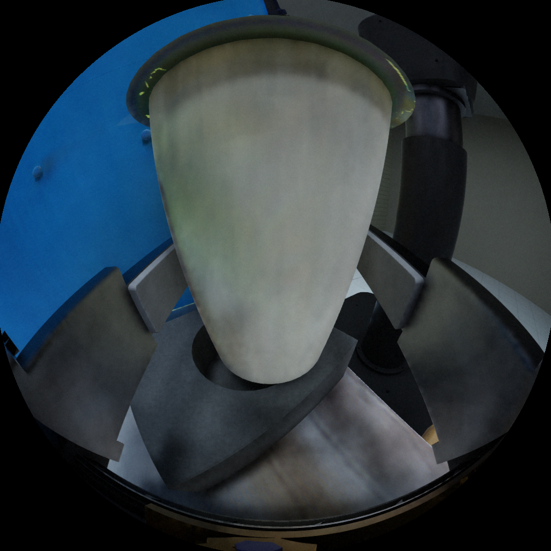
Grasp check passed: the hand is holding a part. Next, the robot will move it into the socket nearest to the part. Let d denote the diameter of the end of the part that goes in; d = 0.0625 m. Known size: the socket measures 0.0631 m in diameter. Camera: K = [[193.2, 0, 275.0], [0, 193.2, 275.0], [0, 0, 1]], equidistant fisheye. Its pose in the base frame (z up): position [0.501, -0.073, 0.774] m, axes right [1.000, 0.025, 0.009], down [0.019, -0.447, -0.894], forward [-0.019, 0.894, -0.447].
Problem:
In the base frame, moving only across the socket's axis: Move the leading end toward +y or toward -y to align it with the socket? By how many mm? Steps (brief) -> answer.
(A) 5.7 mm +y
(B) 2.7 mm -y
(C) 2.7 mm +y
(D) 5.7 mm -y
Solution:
Move to the right ≈ -11.8 mm, along [0.99, 0.14, 0.00]
Move further from the camera ≈ 4.4 mm, along [-0.14, 0.99, 0.00]
y: -11.8 × 0.14 + 4.4 × 0.99 = 2.7 mm
Final answer: C

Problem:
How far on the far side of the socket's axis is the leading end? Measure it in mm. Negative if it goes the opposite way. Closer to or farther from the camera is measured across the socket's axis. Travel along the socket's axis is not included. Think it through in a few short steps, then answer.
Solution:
Leading end at [269, 342], socket at [247, 341]
Gap along the axis ≈ 3.0 mm
Pushed straight in, it lands at [269, 345]
Its miss has a component of 5.7 px nearer to the camera
Scale that way ≈ 1.31 px/mm
Offset = 5.7 / 1.31 = 4.4 mm
Final answer: -4.4

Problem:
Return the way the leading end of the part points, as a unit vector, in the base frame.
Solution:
[0.00, 0.01, -1.00]

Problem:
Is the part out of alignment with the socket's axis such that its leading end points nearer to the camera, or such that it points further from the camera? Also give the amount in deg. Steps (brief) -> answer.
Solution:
If it were straight, the part would be seen about 44° from end-on
It's seen about 43° from end-on
Its top leans 44 - 43 = 1° nearer to the camera, so its leading end points further from the camera
Final answer: Further, 1°

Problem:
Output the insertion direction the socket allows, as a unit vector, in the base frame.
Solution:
[0.00, 0.00, -1.00]

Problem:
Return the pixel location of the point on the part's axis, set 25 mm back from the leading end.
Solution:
[269, 303]

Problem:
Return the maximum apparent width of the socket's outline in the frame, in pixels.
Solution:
114 px

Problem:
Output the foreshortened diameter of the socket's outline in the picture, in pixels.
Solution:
82 px

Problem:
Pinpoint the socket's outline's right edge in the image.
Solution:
[303, 337]

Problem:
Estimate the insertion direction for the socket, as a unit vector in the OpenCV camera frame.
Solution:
[-0.01, 0.89, 0.45]

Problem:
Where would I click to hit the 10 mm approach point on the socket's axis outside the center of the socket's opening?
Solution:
[246, 328]

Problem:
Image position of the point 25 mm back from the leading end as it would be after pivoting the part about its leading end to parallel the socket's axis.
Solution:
[269, 303]
